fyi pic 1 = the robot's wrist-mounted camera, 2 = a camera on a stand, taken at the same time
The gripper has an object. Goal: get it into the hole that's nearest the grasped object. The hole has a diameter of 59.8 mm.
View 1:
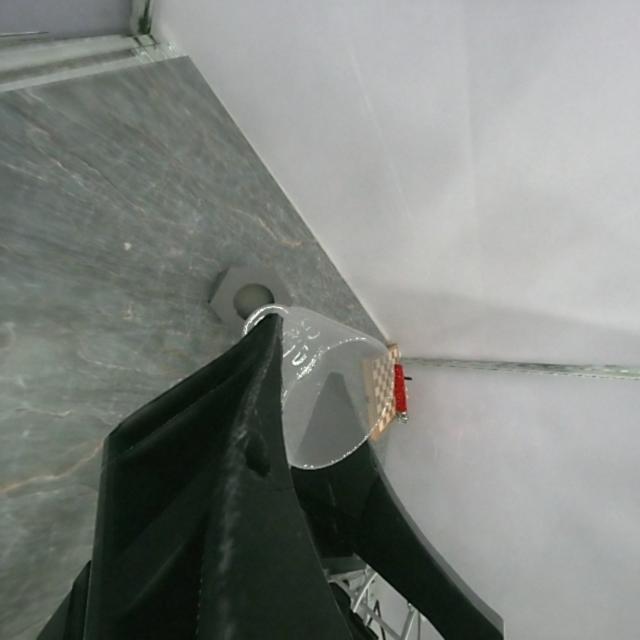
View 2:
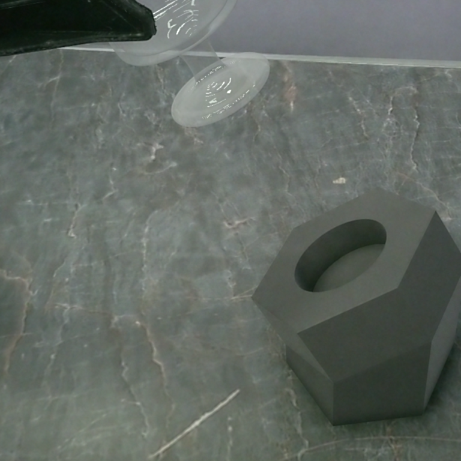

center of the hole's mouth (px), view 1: (254, 303)
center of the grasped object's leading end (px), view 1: (273, 332)
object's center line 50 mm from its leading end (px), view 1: (293, 352)
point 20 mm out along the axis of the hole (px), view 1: (256, 305)
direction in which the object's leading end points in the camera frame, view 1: [-0.50, -0.24, 0.83]
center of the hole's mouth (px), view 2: (339, 254)
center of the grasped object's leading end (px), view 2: (222, 92)
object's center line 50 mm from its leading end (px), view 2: (173, 12)
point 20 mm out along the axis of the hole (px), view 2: (322, 229)
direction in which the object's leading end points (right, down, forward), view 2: [0.47, 0.70, 0.54]
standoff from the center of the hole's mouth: 123.0 mm
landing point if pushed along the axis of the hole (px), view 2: (336, 262)
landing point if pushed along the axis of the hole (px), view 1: (257, 306)
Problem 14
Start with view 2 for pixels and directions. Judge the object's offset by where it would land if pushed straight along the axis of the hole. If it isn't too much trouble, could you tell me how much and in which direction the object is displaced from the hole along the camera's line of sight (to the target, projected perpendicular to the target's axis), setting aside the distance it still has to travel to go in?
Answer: 5.1 mm toward the camera
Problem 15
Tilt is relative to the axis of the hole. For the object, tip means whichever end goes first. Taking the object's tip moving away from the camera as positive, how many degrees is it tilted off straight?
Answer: 6°
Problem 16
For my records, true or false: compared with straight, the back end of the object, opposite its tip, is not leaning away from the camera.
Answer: True
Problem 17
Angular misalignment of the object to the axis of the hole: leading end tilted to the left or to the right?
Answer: left
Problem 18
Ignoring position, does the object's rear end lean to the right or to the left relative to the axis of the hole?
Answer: right
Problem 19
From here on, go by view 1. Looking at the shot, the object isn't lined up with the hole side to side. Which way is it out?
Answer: Right
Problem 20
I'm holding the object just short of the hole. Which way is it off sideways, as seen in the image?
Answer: Right.
